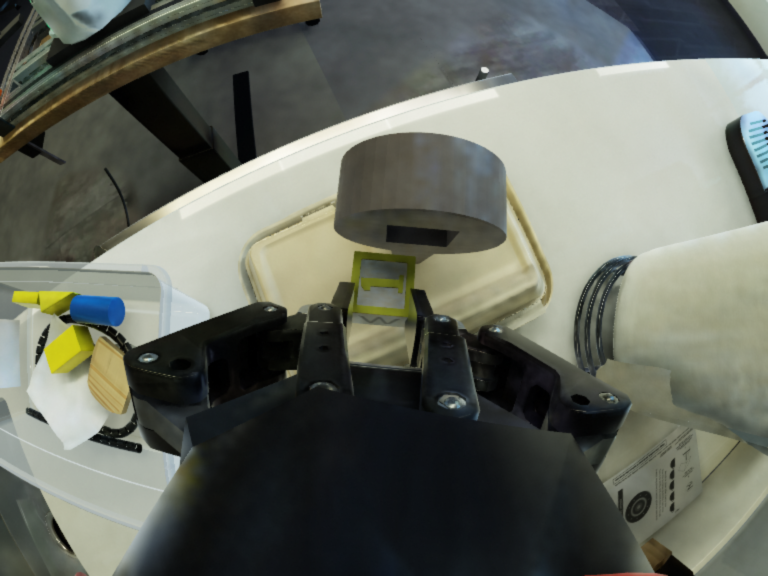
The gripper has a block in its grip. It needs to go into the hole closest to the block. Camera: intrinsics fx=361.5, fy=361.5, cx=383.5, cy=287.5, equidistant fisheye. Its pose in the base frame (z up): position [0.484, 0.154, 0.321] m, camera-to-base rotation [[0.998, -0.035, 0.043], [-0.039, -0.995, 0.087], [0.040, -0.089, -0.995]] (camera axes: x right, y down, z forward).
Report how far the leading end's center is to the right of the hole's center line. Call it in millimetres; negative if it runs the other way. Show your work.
Leading end at (384, 264), hole at (419, 237)
Gap along the axis ≈ 11.8 mm
Pushed straight in, it lands at (385, 241)
Its miss has a component of 33.5 px to the left
Scale that way ≈ 2.03 px/mm
Offset = 33.5 / 2.03 = 16.5 mm
Final answer: -16.5

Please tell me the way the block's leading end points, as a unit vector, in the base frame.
[0.13, 0.98, -0.17]

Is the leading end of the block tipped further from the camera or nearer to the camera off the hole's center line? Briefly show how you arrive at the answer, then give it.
If it were straight, the block would be seen about 81° from end-on
It's seen about 71° from end-on
Its back end leans 81 - 71 = 10° nearer to the camera, so its leading end points further from the camera
Final answer: Further

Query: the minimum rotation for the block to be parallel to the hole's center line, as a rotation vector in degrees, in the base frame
[10, -1, 1]

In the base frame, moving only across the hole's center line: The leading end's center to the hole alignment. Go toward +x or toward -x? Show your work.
Move to the right ≈ 16.5 mm, along [0.99, -0.12, 0.07]
Move further from the camera ≈ -14.7 mm, along [0.07, -0.01, -1.00]
x: 16.5 × 0.99 + -14.7 × 0.07 = 15.3 mm
Final answer: +x

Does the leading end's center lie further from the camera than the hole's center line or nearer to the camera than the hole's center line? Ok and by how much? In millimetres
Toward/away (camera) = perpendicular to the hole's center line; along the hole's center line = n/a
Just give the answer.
14.7 mm further

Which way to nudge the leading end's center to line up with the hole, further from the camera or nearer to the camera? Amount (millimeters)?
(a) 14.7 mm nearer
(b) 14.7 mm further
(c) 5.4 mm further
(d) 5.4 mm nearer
a
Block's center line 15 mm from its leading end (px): (381, 292)
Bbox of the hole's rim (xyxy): [385, 224, 459, 247]
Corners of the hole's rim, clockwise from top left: (386, 224), (459, 231), (446, 247), (385, 242)
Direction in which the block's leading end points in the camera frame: [0.08, -0.96, 0.26]
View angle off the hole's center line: 76 degrees
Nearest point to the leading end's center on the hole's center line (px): (418, 261)
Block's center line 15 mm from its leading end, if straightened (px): (381, 293)
